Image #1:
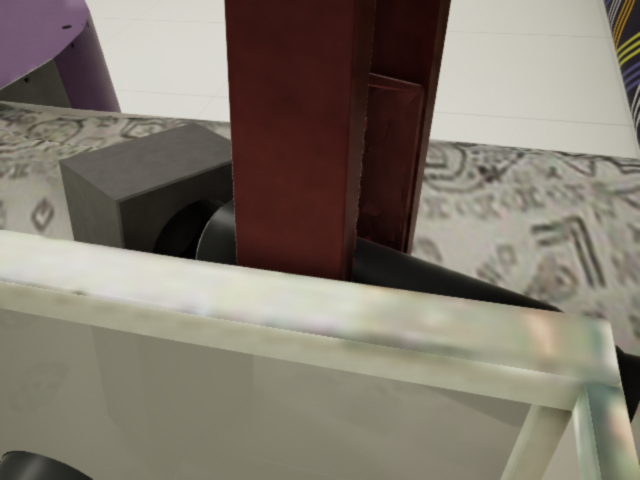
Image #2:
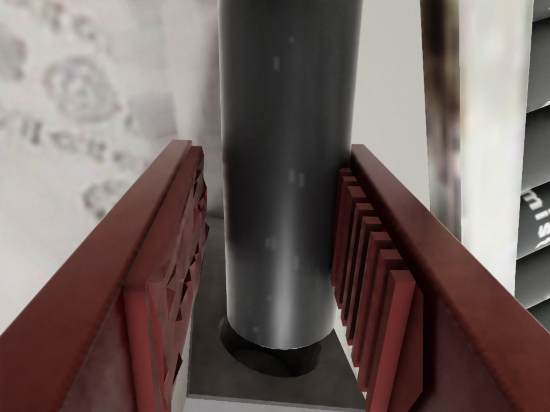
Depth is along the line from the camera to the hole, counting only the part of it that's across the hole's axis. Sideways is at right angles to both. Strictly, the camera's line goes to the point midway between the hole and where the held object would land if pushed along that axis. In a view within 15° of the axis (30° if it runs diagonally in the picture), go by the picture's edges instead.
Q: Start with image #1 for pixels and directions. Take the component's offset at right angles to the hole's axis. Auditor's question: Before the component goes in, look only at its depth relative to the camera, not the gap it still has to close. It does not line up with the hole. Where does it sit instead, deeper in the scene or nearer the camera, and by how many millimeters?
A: Nearer the camera, 3.3 mm
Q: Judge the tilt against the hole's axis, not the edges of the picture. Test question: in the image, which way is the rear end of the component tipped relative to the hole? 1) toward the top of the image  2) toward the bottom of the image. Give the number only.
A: 1
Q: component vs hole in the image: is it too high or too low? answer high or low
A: high
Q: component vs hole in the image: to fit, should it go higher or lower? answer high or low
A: low
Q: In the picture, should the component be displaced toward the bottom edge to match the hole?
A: Yes
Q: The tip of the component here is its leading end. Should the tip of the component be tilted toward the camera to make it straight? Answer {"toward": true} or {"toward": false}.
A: {"toward": false}
